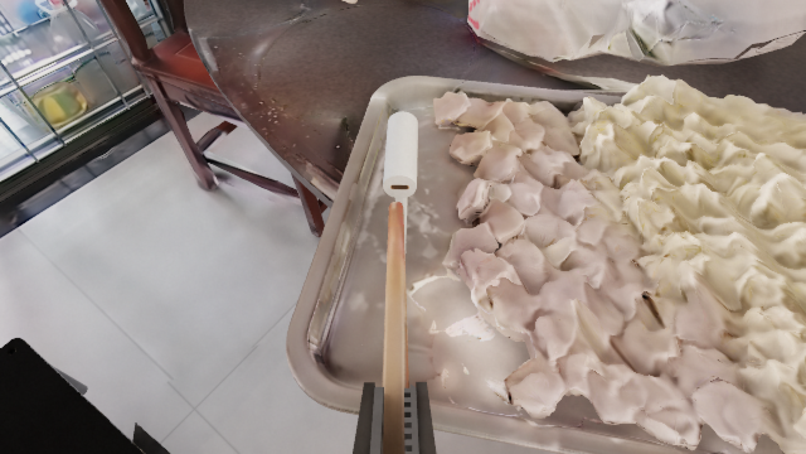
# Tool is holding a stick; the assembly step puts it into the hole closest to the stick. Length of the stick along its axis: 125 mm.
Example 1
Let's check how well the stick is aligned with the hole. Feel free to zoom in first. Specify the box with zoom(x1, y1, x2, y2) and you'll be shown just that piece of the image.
zoom(320, 160, 450, 290)
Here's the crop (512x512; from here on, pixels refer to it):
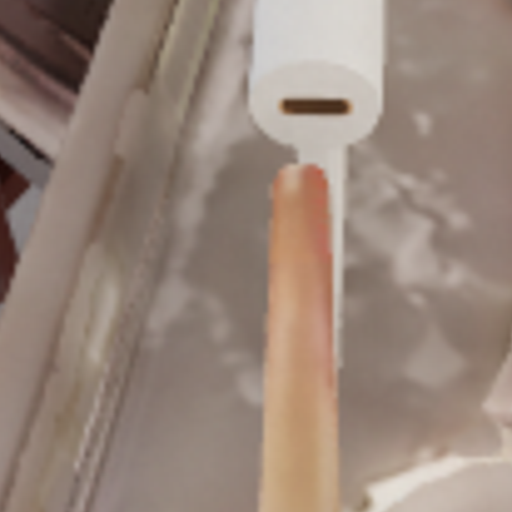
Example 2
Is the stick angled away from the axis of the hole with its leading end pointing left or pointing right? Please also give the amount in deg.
Left, 2 deg
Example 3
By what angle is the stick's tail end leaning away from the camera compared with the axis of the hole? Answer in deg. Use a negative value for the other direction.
-9
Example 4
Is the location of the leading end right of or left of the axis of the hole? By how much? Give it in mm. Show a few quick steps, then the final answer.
Leading end at (301, 170), hole at (315, 106)
Gap along the axis ≈ 7.4 mm
Pushed straight in, it lands at (303, 125)
Its miss has a component of 10.7 px left
Scale that way ≈ 7.97 px/mm
Offset = 10.7 / 7.97 = 1.3 mm
Answer: Left, 1.3 mm
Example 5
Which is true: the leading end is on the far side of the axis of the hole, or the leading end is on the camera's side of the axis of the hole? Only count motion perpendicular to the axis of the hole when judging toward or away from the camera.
Far side
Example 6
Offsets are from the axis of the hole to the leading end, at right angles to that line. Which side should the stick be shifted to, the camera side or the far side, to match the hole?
The camera side, 3.6 mm.
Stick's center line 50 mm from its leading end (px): (300, 485)
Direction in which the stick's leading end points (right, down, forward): [-0.01, -0.69, 0.72]
